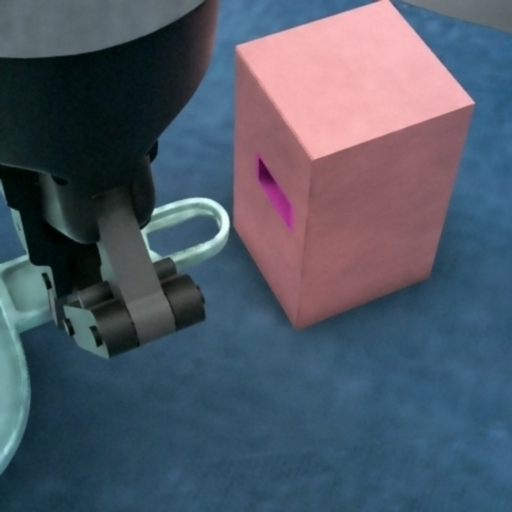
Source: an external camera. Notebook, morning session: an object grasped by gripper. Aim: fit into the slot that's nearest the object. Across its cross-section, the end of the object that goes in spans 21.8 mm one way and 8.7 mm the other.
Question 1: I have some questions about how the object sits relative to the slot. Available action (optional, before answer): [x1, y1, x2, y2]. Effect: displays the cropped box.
[80, 60, 330, 310]
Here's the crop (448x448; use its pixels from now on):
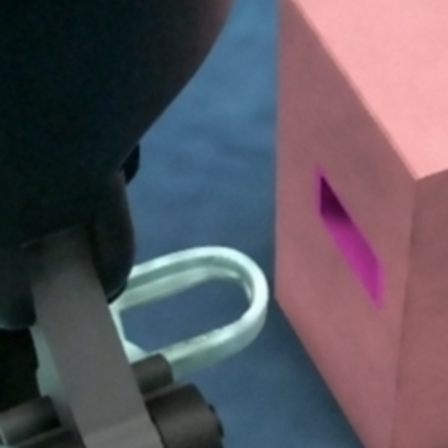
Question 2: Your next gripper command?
Roll the object 12.0° anticlockwise, as seen from its rear end. Shift the object 3 mm toward the top of the picture and 5 mm away from the viewer. Then push it straight in.
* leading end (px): (262, 282)
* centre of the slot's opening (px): (348, 237)
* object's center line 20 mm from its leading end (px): (166, 319)
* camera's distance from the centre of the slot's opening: 37.9 cm
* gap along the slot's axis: 21 mm
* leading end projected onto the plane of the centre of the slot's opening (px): (361, 247)
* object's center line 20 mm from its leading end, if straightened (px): (166, 317)
